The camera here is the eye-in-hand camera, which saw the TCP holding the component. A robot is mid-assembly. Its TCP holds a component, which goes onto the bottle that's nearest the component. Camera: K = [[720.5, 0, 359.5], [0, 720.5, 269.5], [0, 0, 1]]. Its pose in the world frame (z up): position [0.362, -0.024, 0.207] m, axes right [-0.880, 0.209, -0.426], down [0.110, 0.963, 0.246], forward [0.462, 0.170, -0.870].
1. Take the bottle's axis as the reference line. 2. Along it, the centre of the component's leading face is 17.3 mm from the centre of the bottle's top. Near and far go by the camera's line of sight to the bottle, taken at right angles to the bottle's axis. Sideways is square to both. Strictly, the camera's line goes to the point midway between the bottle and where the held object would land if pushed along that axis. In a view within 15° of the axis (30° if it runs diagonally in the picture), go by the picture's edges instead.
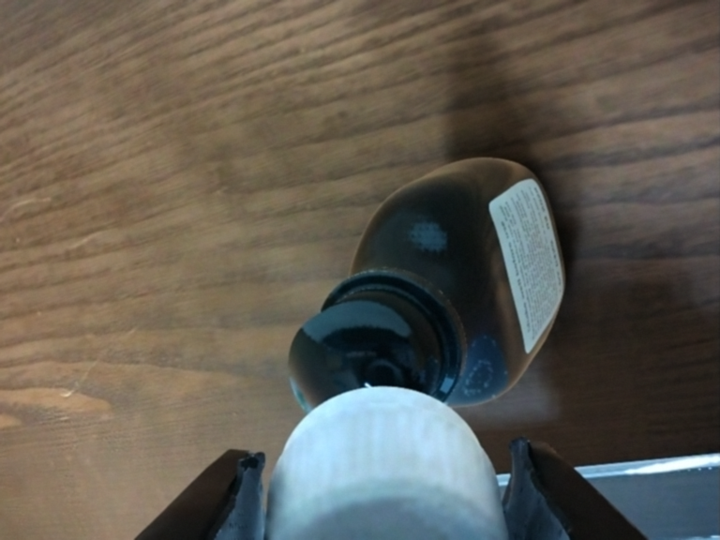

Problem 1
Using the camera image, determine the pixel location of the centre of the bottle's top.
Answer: [350, 377]
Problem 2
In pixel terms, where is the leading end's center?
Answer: [382, 475]
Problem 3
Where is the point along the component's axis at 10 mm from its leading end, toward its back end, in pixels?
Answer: [384, 523]
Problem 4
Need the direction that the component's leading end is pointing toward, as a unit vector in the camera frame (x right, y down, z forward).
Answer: [0.00, -0.34, 0.94]
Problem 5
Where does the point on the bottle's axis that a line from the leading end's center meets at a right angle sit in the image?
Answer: [298, 422]
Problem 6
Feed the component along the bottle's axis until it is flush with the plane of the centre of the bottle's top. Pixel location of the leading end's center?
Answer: [424, 423]
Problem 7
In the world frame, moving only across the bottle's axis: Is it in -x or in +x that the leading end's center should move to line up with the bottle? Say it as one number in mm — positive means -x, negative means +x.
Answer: -11.9
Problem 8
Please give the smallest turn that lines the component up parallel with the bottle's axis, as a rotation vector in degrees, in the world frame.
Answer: [10, 24, 0]
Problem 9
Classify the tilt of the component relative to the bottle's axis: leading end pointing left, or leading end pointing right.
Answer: left
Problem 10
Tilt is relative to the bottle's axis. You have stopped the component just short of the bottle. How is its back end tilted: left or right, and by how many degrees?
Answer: Right, 22.1°
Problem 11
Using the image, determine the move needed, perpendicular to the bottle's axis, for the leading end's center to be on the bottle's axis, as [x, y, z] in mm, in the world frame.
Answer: [11.9, -8.3, 0.0]
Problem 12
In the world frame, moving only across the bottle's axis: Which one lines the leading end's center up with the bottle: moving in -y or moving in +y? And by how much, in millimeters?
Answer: -y, 8.3 mm
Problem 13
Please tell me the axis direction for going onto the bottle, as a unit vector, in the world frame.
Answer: [0.00, 0.00, -1.00]
